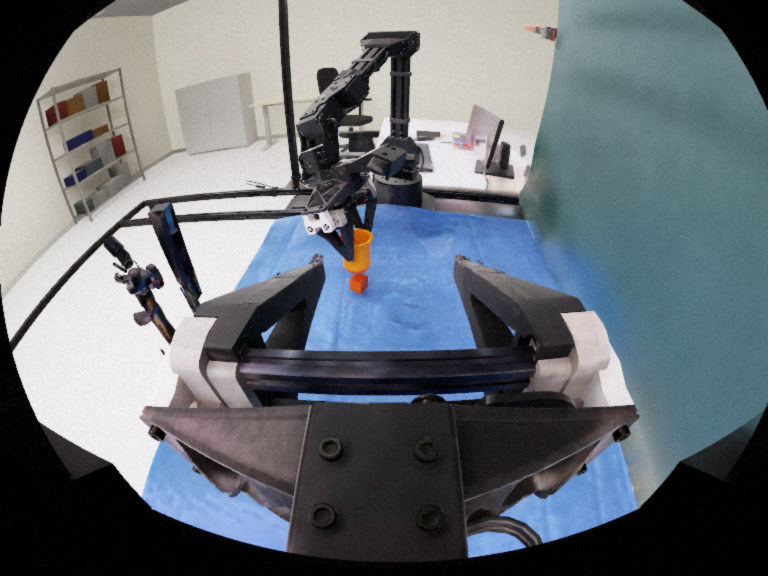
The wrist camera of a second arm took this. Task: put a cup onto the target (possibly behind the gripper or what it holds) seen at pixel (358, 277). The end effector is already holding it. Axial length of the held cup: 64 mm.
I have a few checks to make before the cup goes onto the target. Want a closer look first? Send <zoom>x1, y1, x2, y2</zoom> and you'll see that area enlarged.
<zoom>320, 210, 420, 310</zoom>
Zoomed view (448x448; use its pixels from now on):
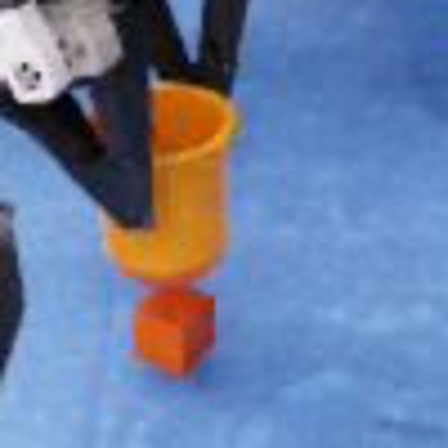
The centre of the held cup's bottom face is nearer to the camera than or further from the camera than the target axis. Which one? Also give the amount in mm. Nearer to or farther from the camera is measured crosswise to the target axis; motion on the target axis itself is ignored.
Hard to tell from this view: probably between 4.0 mm further and 16.0 mm further. A closer look or another angle would help.
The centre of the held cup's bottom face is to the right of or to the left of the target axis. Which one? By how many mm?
1.0 mm left
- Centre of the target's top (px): (172, 303)
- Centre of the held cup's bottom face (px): (168, 259)
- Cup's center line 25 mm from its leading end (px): (163, 206)
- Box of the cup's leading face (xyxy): [120, 231, 215, 288]
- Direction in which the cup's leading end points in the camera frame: [0.01, 0.77, 0.64]
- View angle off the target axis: 51°
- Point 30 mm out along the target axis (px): (169, 242)
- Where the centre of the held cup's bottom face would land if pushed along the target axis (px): (169, 290)
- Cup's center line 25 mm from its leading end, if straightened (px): (165, 207)
